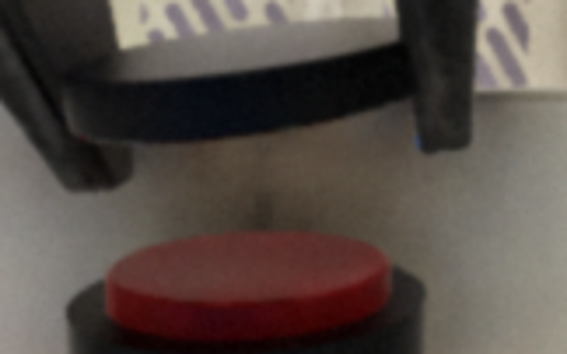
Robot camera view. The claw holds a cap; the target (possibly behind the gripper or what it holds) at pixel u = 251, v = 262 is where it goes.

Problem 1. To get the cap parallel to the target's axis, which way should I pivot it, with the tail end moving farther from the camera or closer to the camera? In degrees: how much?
2.1 degrees farther
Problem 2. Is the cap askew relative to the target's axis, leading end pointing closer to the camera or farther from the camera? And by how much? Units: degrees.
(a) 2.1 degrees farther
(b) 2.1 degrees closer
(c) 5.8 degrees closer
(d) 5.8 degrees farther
a
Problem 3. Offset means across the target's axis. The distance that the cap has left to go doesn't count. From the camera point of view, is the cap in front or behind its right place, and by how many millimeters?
Behind, 3.2 mm
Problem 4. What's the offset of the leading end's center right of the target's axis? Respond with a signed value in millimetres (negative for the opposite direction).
0.6
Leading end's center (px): (255, 101)
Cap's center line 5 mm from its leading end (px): (249, 58)
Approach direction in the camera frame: [-0.01, 1.00, 0.06]
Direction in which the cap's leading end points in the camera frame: [0.11, 0.99, 0.12]
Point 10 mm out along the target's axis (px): (250, 173)
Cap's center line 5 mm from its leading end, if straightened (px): (255, 57)
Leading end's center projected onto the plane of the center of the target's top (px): (256, 255)
